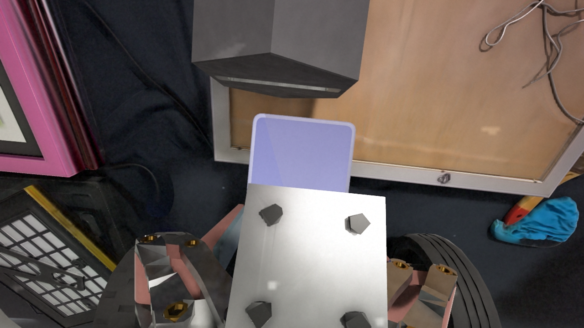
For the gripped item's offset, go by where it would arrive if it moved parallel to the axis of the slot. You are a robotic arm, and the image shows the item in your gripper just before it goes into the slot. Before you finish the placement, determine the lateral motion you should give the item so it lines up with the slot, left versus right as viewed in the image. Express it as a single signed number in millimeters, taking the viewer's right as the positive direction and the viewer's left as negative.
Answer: -21.4 mm

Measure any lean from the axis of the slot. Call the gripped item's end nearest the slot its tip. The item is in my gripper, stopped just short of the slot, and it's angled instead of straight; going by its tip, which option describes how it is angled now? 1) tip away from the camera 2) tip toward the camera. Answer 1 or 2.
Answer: 1
